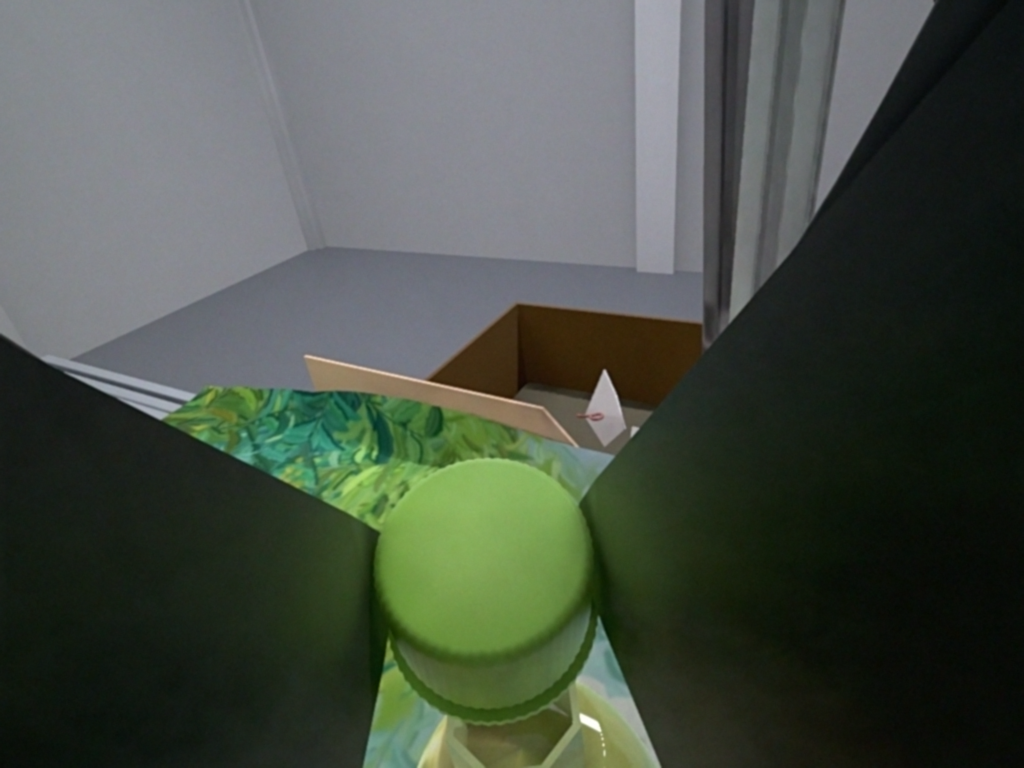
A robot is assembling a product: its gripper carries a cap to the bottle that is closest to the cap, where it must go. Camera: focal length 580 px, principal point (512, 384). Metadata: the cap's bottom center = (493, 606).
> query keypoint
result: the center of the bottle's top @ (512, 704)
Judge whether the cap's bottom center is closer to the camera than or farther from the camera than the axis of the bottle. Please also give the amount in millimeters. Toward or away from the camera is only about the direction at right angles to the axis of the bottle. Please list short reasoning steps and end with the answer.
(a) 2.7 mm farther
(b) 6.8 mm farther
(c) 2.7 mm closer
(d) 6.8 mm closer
Bottom at (493, 606), bottle at (512, 704)
Gap along the axis ≈ 31.8 mm
Pushed straight on, it lands at (516, 718)
Its miss has a component of 14.3 px closer to the camera
Scale that way ≈ 5.27 px/mm
Offset = 14.3 / 5.27 = 2.7 mm
Final answer: c
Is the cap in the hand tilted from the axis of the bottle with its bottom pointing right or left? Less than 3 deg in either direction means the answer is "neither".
neither
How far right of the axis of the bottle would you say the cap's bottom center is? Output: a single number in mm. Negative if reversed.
+0.1
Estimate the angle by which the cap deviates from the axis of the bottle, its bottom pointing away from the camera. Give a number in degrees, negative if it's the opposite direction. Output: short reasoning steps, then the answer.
Bottom at (493, 606)
10 mm back along its center line: (488, 577)
If it were straight, that would be at (484, 562)
The difference has a component of 14.2 px closer to the camera
At about 5.3 px/mm, that's 14.2 / 5.3 = 2.7 mm
Its rear end leans asin(2.7 / 10) = 16° that way, so its bottom points farther from the camera
Final answer: +16
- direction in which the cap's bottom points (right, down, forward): [0.05, 0.69, 0.72]
